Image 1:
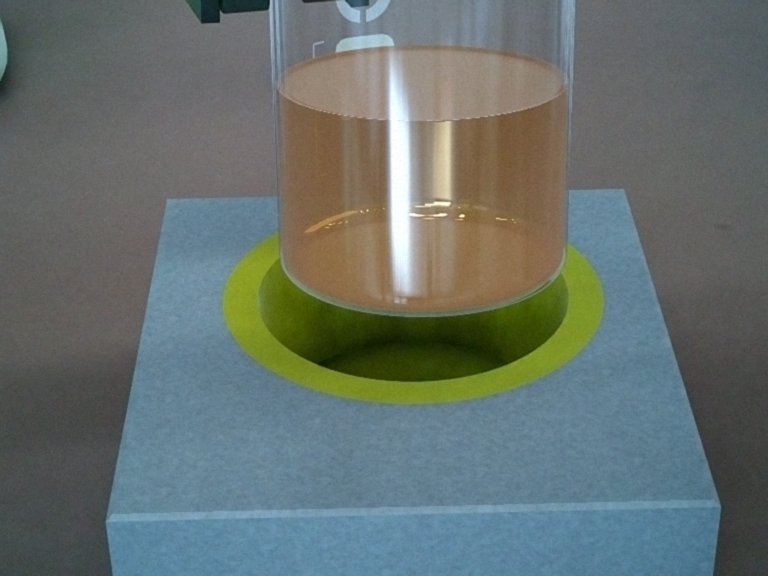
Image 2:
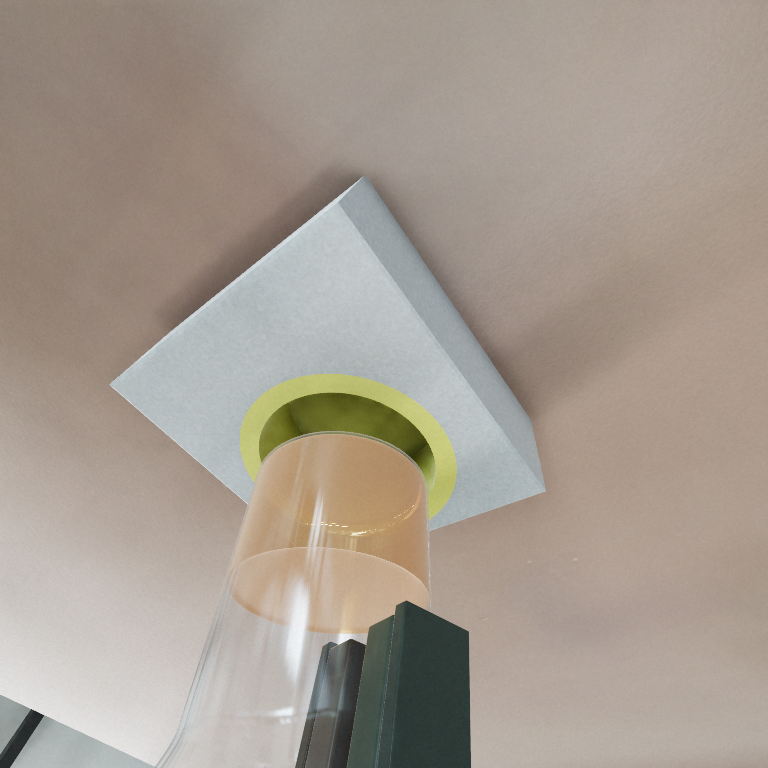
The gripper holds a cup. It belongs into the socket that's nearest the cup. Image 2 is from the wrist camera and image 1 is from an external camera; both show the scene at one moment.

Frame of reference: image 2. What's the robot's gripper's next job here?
Swing the cup's back end 7° left and 6° closer to the camera, pivoting on its leading end. Shift the cup 4 mm closer to the camera. Then slide it straight in.
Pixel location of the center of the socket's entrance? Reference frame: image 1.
(412, 292)
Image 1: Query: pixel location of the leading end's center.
(422, 267)
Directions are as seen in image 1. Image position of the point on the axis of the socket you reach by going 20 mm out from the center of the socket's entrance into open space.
(412, 220)
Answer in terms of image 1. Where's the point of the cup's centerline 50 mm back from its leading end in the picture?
(421, 66)
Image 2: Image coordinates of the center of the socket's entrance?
(346, 466)
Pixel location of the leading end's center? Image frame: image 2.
(343, 481)
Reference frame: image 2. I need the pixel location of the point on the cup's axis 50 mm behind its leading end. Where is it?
(327, 606)
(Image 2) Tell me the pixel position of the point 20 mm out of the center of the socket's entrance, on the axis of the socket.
(335, 502)
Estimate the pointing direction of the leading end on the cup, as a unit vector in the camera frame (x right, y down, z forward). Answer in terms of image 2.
[0.04, -0.67, 0.74]
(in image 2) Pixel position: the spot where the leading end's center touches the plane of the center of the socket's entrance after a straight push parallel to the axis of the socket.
(346, 473)
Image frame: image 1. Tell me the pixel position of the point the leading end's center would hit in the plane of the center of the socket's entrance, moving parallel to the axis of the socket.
(422, 285)
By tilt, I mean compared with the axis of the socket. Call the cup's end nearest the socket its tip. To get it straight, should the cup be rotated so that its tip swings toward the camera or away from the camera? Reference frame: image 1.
Away from the camera
